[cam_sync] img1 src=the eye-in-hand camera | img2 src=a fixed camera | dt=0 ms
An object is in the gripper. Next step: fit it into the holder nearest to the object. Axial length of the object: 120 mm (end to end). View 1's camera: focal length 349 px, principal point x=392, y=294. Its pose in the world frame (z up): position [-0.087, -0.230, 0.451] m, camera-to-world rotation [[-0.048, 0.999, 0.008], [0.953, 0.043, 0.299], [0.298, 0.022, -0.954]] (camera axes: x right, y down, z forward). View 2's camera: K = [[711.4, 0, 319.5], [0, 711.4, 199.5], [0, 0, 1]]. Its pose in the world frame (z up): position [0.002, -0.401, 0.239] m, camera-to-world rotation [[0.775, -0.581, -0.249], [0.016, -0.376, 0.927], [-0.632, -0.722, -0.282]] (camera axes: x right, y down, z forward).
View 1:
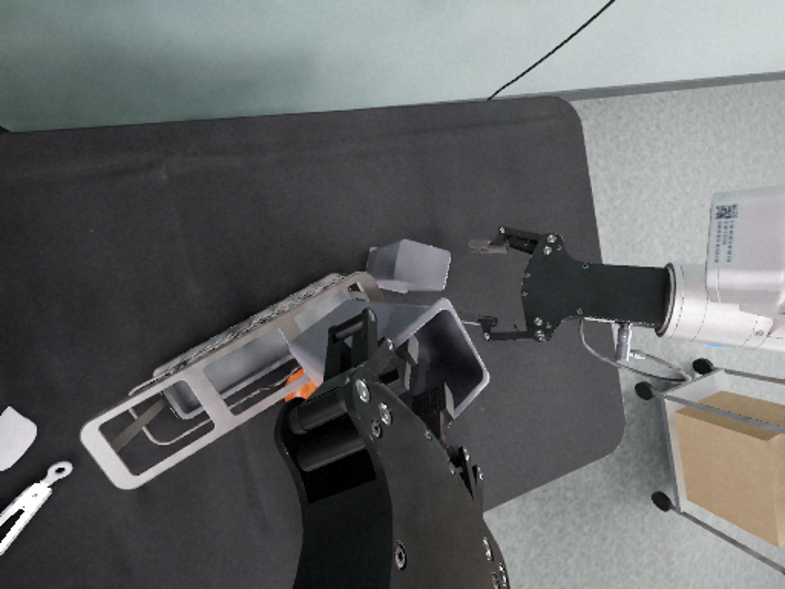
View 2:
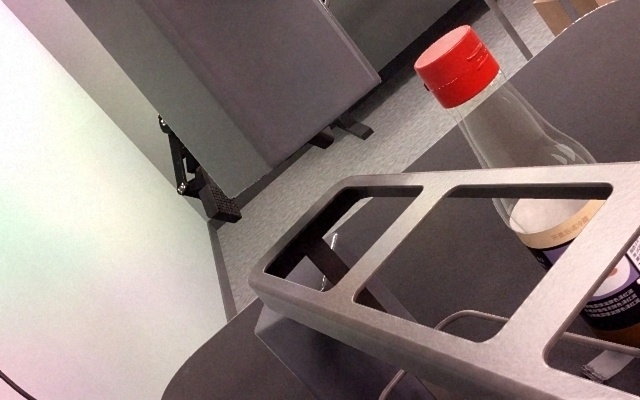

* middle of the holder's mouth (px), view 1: x=339, y=322
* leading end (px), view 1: x=335, y=342
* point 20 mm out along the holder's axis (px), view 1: x=343, y=324
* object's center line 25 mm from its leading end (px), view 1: x=347, y=348
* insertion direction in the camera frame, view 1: [-0.30, -0.02, 0.95]
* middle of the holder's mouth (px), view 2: x=336, y=232
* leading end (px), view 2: x=301, y=144
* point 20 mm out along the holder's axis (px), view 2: x=298, y=189
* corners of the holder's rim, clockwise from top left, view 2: x=342, y=186, x=428, y=185, x=329, y=295, x=260, y=272
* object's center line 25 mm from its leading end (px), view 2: x=249, y=80
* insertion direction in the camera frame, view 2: [0.63, 0.72, 0.28]
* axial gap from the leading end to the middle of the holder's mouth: 33 mm
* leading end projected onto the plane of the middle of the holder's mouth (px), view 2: x=367, y=221
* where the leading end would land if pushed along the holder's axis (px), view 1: x=329, y=336

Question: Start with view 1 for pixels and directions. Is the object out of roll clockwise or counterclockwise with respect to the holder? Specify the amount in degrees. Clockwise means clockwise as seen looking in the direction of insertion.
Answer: 5 degrees counterclockwise

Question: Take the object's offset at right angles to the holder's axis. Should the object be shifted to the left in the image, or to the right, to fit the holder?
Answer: It should be shifted to the right.

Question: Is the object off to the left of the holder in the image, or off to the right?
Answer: It's off to the left.

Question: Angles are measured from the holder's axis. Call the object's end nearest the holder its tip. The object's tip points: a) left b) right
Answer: a

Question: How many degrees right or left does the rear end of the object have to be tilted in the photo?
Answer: 11° left.

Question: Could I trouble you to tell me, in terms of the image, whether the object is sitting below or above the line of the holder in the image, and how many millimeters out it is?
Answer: Below, 12 mm

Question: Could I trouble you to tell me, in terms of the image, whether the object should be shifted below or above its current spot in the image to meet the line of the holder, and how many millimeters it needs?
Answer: Above, 12 mm

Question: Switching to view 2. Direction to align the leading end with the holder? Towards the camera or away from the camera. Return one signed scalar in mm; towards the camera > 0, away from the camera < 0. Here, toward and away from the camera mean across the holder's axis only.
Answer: -11
